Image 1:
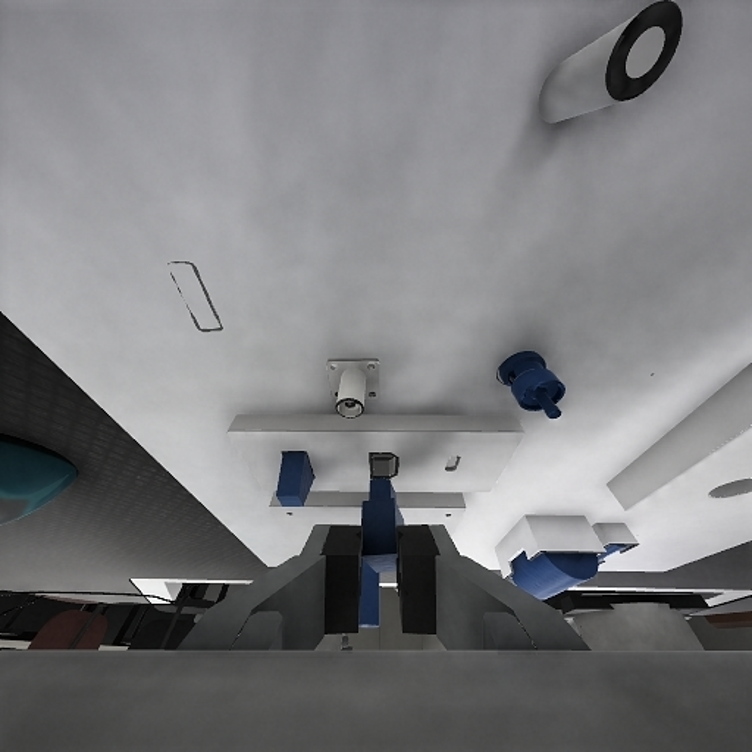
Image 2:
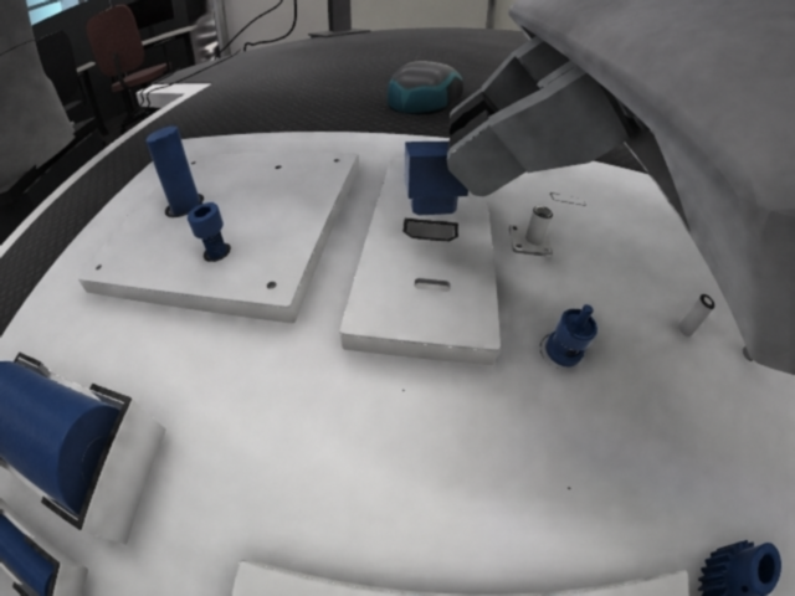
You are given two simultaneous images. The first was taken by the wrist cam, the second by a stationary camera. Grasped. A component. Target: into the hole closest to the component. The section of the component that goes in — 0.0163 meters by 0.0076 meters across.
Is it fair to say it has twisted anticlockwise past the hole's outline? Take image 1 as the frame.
Yes

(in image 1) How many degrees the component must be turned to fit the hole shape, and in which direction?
14° clockwise

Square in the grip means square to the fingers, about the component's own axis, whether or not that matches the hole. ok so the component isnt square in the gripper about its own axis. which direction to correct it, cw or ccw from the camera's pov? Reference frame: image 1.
cw

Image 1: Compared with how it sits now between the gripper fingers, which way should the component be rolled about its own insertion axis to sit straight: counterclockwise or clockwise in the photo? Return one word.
clockwise

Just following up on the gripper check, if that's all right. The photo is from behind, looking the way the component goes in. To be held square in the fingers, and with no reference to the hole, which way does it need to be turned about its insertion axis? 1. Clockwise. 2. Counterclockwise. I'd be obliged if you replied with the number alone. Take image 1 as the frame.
1
